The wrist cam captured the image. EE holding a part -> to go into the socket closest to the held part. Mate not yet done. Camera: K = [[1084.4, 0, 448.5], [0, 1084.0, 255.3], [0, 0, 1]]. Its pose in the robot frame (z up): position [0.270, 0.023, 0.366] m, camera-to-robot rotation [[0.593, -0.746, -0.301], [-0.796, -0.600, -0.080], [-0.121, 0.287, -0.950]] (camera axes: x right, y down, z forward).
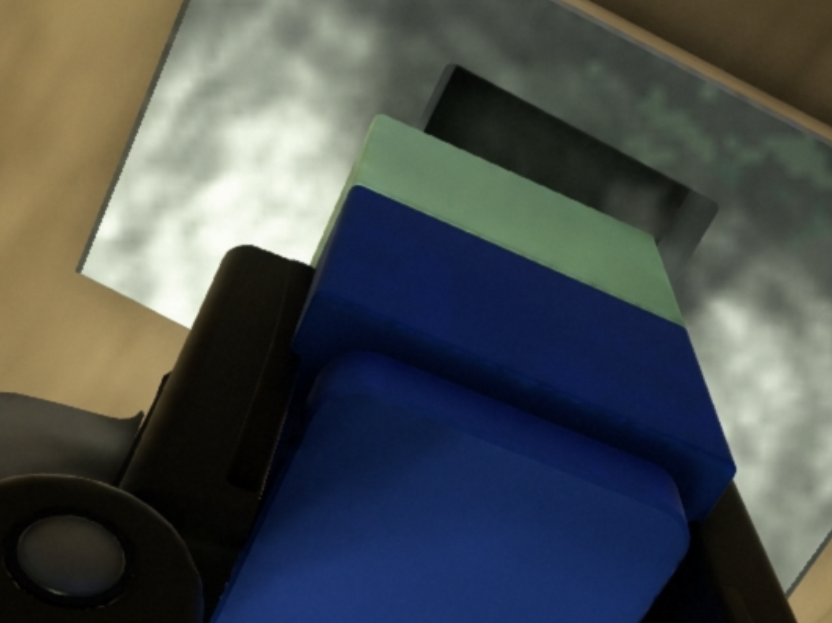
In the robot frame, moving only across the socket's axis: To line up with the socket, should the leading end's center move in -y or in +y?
-y
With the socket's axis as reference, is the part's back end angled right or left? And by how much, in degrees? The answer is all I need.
Right, 7°
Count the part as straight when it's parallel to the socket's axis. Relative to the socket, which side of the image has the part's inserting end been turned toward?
Left
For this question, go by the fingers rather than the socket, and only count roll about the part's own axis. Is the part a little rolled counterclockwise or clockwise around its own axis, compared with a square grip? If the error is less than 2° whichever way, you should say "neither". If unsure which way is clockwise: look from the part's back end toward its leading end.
neither
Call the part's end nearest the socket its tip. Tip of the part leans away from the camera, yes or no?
No
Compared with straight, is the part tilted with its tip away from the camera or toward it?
It's tilted with its tip toward the camera.
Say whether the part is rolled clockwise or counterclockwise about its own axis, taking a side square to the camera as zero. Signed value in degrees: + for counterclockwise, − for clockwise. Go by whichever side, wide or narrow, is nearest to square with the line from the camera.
-23
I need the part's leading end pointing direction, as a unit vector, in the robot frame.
[0.04, 0.15, -0.99]
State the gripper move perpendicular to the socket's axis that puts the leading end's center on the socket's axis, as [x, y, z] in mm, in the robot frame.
[5.4, -3.3, 0.0]
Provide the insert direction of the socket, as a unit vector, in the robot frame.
[0.00, 0.00, -1.00]
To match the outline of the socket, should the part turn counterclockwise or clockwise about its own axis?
Clockwise
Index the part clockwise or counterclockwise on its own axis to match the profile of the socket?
Clockwise
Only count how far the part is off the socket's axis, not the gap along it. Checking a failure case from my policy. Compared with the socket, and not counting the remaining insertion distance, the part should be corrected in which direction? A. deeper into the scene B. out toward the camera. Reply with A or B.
B
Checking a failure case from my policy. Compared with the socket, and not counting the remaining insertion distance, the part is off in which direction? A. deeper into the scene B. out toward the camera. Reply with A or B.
A
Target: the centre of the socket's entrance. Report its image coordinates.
(514, 263)
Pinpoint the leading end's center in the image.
(454, 302)
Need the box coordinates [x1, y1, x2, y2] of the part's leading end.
[264, 110, 657, 467]
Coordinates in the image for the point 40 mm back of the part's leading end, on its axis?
(446, 547)
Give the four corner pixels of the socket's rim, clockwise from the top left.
(448, 60), (723, 203), (574, 447), (321, 318)
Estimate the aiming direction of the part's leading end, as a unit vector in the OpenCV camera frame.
[0.02, -0.40, 0.91]
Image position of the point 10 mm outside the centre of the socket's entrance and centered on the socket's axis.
(508, 291)
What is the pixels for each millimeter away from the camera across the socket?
8.6
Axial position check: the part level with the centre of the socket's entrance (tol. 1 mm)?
No
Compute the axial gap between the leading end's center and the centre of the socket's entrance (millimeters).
7.1 mm
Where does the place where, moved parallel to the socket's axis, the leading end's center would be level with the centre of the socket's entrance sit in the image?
(462, 281)
